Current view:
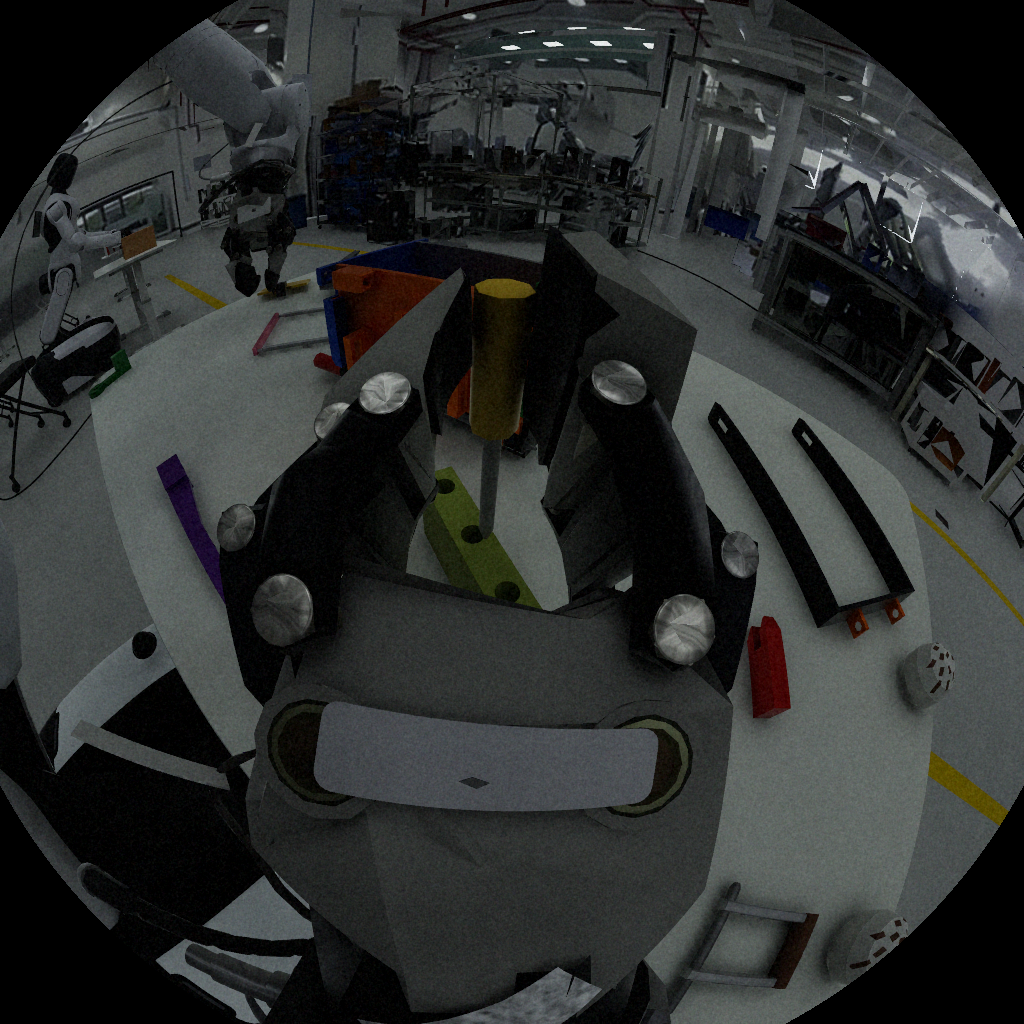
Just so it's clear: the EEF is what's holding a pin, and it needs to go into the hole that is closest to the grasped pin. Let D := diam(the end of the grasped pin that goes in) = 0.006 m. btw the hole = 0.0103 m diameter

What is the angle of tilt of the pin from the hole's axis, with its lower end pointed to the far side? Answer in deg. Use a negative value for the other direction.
+3
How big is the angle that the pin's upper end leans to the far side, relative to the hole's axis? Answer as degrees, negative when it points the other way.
-3
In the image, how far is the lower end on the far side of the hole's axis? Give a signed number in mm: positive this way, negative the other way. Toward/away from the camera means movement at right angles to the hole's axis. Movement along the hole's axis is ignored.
-5.7
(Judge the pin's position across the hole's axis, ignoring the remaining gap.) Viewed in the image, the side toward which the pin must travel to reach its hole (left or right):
Left
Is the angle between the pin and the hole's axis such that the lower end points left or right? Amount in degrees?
1 degree right
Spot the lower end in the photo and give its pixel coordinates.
(485, 537)
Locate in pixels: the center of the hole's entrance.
(472, 534)
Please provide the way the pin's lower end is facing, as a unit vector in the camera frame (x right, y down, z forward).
[-0.09, 0.62, 0.78]
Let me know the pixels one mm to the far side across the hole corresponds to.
1.8
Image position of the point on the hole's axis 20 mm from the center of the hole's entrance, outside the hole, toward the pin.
(473, 503)
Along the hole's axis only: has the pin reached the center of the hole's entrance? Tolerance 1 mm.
no
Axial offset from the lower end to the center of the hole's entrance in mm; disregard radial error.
5.7 mm
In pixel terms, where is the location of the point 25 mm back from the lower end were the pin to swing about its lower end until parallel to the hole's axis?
(488, 496)
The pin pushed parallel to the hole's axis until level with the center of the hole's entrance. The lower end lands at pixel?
(484, 545)
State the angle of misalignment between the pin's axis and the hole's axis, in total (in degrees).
3
